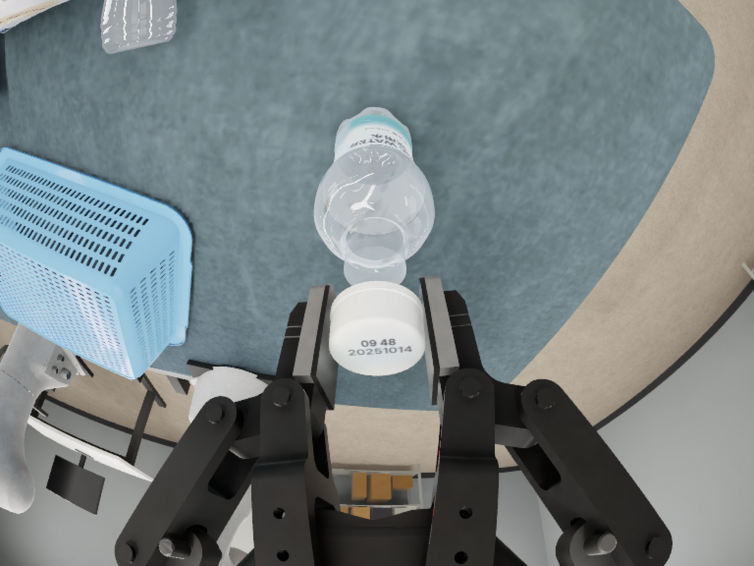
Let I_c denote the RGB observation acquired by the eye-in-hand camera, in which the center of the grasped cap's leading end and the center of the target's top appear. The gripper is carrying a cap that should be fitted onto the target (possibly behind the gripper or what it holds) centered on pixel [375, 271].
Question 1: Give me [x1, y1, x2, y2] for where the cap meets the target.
[270, 190, 460, 380]
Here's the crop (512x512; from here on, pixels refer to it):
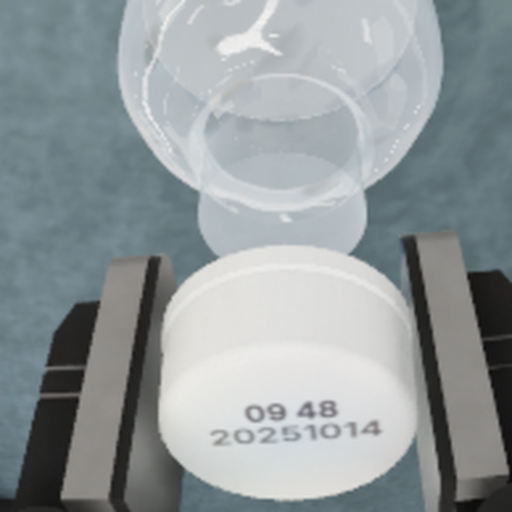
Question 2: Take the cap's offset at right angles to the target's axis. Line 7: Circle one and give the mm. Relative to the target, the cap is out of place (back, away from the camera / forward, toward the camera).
Forward, toward the camera, 4.4 mm
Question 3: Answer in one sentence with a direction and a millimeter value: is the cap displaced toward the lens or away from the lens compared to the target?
It is displaced 4.4 mm toward the lens.
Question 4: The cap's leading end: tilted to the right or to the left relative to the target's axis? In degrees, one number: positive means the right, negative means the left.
1
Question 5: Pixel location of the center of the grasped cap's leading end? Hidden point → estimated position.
x=287, y=337
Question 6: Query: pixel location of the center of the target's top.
x=282, y=219
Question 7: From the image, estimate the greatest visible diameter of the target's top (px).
169 px
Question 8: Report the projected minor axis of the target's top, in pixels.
126 px
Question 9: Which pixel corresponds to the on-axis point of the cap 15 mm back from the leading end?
x=288, y=437
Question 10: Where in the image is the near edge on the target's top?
x=281, y=151
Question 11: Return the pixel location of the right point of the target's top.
x=367, y=217
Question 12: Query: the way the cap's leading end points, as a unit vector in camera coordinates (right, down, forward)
[0.00, -0.67, 0.74]
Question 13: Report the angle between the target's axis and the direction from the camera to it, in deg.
42°
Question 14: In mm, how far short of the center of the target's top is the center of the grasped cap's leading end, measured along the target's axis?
26.6 mm
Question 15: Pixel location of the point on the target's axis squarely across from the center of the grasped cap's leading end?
x=284, y=360
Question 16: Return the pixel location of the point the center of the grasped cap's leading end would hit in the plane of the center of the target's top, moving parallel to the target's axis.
x=285, y=196
